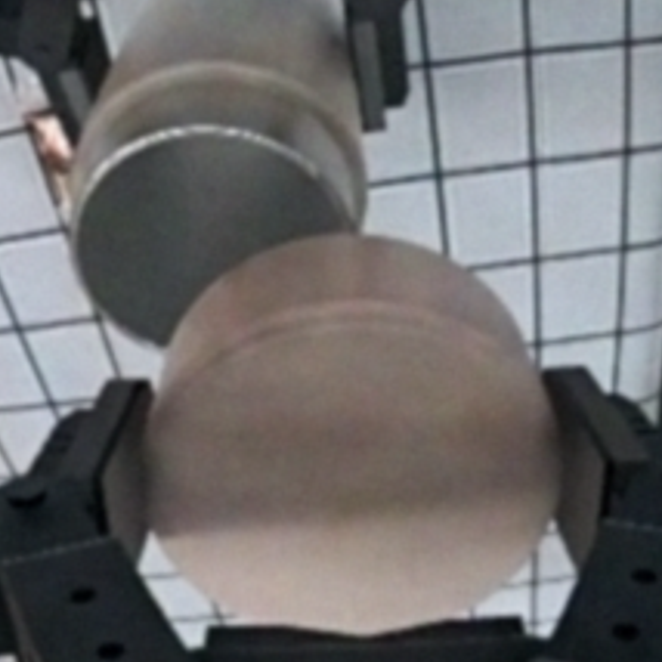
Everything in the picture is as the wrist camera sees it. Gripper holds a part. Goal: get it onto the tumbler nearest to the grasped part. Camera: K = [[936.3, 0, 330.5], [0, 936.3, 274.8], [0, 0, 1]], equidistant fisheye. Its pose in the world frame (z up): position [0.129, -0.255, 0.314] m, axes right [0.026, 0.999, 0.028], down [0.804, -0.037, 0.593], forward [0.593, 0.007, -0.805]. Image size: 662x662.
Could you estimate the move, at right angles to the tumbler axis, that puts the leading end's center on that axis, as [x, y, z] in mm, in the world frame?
[-8.9, -25.0, 0.0]
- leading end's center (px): [347, 406]
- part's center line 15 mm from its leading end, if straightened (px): [351, 471]
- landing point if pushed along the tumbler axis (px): [340, 288]
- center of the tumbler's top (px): [210, 256]

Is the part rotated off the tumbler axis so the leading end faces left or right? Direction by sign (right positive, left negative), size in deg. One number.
1.4

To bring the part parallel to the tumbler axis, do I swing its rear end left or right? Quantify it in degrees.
1.4 degrees right
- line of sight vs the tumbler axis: 35.6 degrees

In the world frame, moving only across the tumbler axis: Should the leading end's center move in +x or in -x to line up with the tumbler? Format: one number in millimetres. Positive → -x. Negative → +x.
8.9

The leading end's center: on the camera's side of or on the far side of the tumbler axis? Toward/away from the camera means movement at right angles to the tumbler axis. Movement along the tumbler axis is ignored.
far side
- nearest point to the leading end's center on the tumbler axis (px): [195, 372]
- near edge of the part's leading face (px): [361, 232]

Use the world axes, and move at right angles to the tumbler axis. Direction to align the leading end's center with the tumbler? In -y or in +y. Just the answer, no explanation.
-y

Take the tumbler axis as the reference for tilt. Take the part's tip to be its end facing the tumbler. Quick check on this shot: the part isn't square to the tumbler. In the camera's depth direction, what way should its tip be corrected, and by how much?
Toward the camera, 11.4°

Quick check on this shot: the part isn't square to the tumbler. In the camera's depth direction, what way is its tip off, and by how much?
Away from the camera, 11.4°
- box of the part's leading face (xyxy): [162, 232, 532, 546]

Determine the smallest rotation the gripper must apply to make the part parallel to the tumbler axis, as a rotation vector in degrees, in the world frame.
[0, 11, 0]
